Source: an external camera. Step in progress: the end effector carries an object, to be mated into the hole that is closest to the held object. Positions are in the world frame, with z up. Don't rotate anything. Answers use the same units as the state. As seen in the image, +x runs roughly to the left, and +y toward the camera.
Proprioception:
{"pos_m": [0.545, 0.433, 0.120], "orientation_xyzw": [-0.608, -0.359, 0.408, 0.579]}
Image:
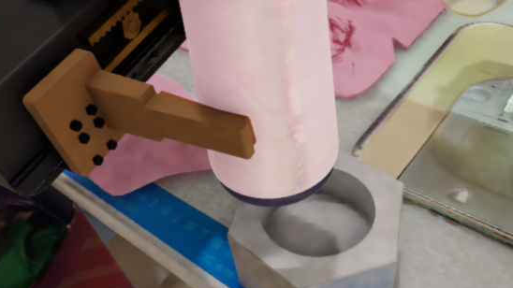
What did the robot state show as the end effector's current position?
[0.545, 0.433, 0.120]
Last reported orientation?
[-0.608, -0.359, 0.408, 0.579]
